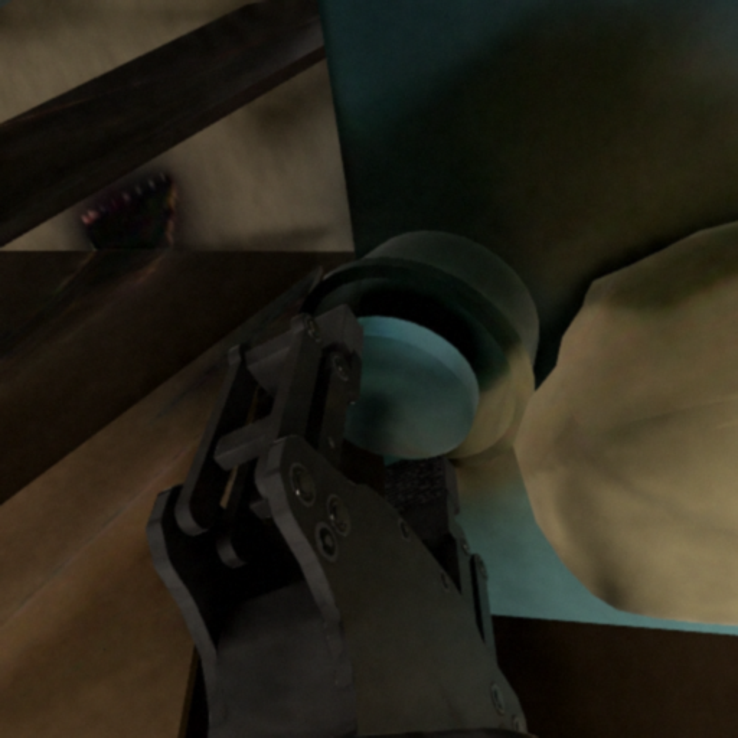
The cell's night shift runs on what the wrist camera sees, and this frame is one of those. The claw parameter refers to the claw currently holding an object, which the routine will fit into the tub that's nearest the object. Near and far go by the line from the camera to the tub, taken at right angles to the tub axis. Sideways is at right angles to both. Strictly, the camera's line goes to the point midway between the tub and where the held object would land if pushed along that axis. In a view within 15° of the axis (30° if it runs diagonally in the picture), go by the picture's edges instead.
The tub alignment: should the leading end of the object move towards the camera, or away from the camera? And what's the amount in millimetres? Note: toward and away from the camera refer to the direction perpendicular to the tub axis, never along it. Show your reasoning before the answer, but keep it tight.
Leading end at (397, 377), tub at (406, 375)
Gap along the axis ≈ 13.0 mm
Pushed straight in, it lands at (416, 348)
Its miss has a component of 28.1 px towards the camera
Scale that way ≈ 2.54 px/mm
Offset = 28.1 / 2.54 = 11.1 mm
Answer: Away, 11.1 mm
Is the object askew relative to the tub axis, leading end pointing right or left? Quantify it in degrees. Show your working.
Leading end at (397, 377)
10 mm back along its center line: (386, 404)
If it were straight, that would be at (381, 401)
The difference has a component of 5.9 px right
At about 3.97 px/mm, that's 5.9 / 3.97 = 1.5 mm
Its rear end leans asin(1.5 / 10) = 9° that way, so its leading end points left
Answer: Left, 9°
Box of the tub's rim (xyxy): [307, 278, 515, 458]
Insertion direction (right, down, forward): [0.43, -0.60, 0.68]
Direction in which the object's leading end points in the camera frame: [0.30, -0.68, 0.67]
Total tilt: 9°
